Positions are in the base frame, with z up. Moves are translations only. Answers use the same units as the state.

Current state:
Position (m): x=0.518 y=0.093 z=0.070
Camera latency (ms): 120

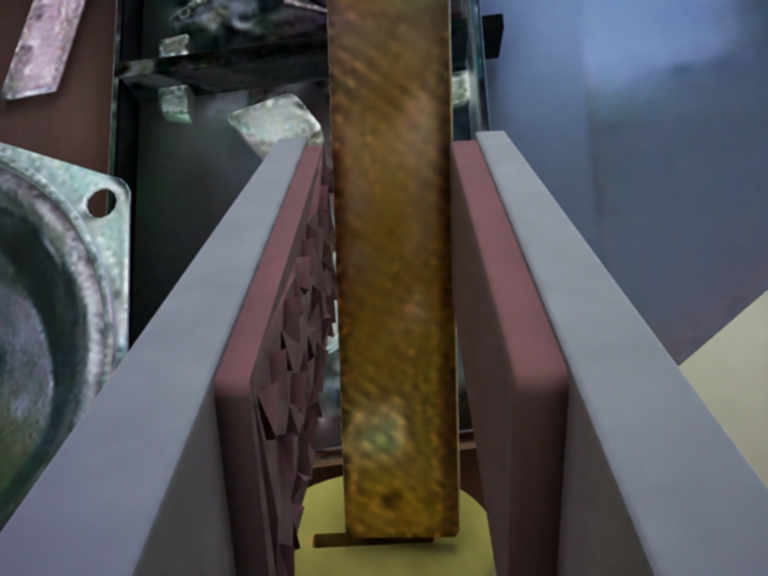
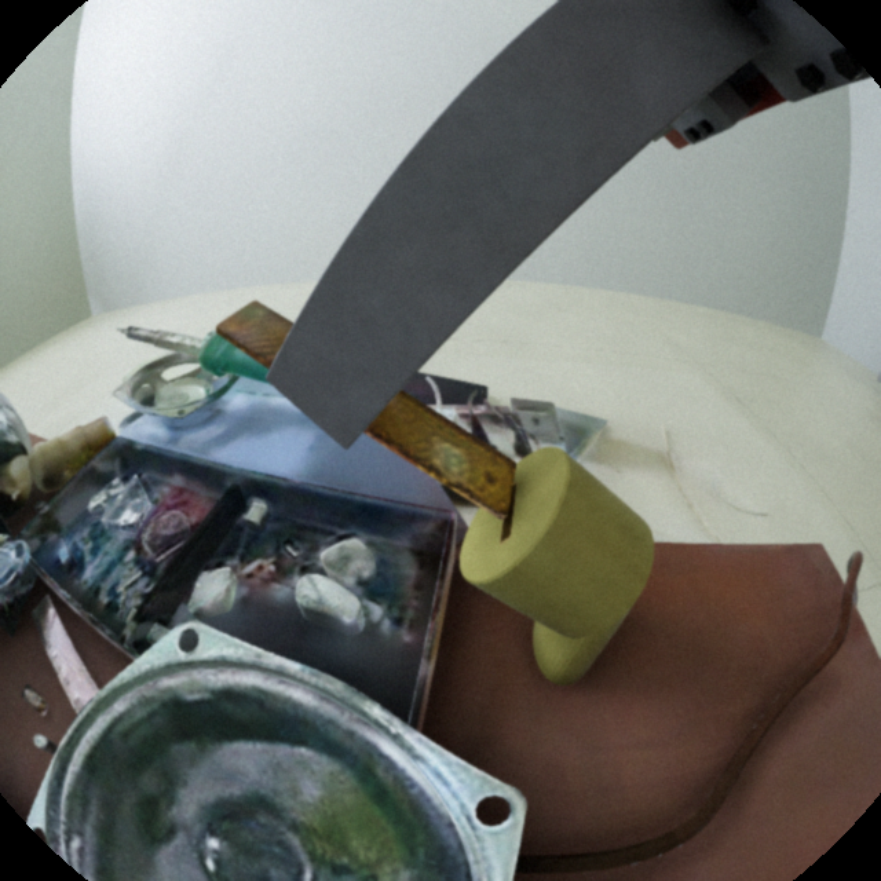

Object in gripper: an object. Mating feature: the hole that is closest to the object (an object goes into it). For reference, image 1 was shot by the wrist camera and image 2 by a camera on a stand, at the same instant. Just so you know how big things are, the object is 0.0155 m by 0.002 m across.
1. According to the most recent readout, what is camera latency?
120 ms
